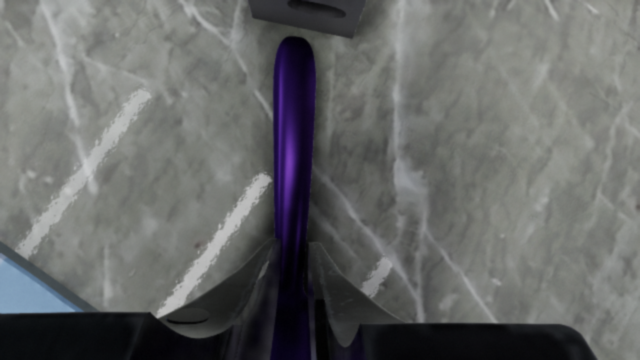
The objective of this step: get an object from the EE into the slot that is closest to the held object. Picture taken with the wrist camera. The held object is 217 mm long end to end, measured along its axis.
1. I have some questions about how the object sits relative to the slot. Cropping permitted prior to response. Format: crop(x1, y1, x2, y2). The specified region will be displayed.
crop(180, 0, 390, 210)
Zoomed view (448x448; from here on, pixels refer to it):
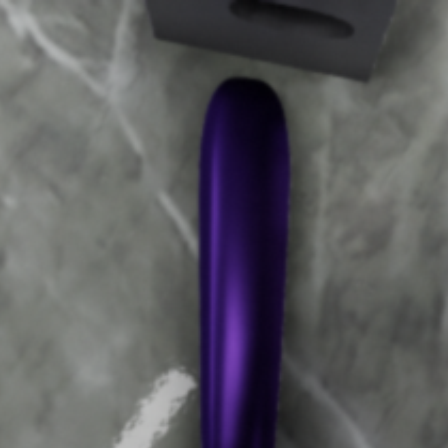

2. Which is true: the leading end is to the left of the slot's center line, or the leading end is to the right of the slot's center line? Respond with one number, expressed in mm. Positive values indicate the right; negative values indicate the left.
-6.3

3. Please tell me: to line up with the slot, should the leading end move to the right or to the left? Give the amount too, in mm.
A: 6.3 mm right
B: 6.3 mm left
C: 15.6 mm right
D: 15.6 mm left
A

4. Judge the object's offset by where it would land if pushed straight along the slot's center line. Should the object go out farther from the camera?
No

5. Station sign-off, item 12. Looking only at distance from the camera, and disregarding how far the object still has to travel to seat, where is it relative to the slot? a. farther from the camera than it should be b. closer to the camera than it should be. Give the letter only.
a

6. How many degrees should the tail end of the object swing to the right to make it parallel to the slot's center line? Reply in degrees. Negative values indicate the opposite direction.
-9

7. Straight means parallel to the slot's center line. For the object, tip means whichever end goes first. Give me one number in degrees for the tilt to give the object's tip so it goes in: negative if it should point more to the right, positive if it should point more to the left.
-9°
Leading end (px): (245, 79)
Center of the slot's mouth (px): (291, 19)
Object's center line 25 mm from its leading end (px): (242, 209)
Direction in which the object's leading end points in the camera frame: [0.03, -1.00, 0.01]
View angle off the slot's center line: 64°
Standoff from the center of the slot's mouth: 7.3 mm
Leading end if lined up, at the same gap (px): (284, 60)
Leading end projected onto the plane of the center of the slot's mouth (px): (252, 42)
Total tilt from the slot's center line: 9°
